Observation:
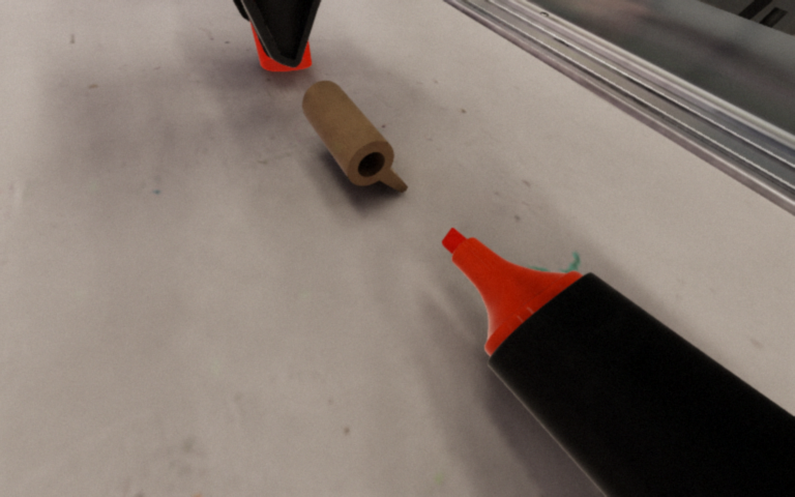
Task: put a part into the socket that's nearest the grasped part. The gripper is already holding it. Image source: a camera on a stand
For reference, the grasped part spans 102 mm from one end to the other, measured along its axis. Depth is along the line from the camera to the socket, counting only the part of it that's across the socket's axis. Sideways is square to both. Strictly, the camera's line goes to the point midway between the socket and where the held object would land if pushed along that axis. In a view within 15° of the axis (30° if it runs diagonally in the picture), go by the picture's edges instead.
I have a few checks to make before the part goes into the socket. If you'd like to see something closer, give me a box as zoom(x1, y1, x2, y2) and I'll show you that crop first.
zoom(300, 90, 560, 350)
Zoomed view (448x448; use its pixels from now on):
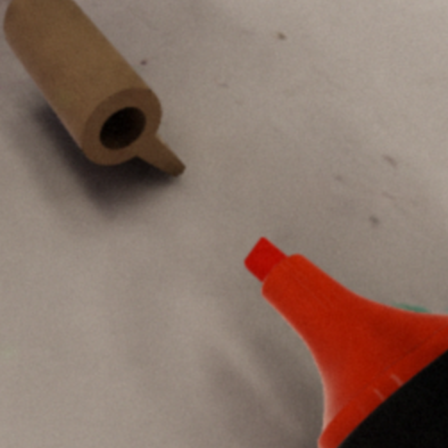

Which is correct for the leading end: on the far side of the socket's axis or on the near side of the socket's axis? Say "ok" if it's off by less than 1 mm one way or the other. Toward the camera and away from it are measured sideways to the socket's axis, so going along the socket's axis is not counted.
ok

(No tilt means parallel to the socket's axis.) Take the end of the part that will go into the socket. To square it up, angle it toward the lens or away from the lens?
Toward the lens

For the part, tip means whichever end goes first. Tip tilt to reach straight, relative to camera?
11° toward the camera.

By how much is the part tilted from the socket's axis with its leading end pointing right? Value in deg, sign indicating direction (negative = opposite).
-8

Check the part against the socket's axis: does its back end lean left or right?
right

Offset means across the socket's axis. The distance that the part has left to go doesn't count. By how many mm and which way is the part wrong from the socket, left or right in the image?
4 mm right

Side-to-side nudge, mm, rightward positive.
-4 mm
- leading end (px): [250, 248]
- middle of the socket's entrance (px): [123, 129]
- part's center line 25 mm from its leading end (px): [393, 373]
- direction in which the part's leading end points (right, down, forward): [-0.54, -0.60, 0.58]
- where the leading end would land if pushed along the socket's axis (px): [140, 113]
